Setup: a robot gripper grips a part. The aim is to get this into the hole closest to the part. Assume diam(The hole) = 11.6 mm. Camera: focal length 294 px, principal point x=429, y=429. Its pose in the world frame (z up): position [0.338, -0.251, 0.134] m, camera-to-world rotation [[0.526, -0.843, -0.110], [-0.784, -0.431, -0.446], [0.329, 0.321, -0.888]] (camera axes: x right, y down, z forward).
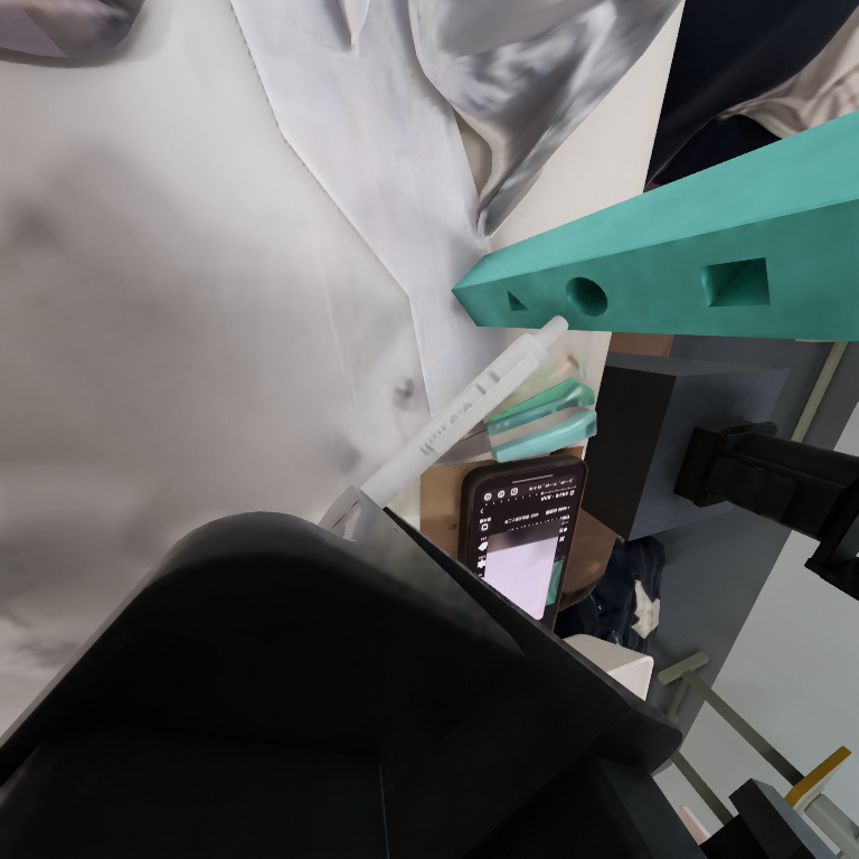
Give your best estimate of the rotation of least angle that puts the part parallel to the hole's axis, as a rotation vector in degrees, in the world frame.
[3, 11, -3]
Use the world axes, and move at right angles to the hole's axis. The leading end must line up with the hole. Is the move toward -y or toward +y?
+y
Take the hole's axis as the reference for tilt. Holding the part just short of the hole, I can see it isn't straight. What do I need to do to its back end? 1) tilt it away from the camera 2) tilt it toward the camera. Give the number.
2
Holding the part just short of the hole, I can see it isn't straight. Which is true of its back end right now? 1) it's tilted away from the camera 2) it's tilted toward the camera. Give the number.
1
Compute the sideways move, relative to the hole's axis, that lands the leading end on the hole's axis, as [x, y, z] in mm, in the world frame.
[1.0, 4.1, 6.9]
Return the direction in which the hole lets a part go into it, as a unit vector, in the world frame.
[0.97, -0.24, 0.00]
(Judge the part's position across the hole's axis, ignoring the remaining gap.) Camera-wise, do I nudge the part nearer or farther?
nearer
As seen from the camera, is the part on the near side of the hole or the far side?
far
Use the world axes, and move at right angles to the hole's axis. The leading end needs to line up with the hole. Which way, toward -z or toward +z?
+z
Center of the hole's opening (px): x=585, y=297
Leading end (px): x=563, y=321
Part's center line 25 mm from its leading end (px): x=494, y=384
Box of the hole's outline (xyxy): [565, 277, 607, 316]
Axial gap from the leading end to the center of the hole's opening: 3.4 mm
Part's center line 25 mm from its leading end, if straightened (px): x=499, y=386
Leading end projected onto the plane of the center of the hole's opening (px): x=571, y=312
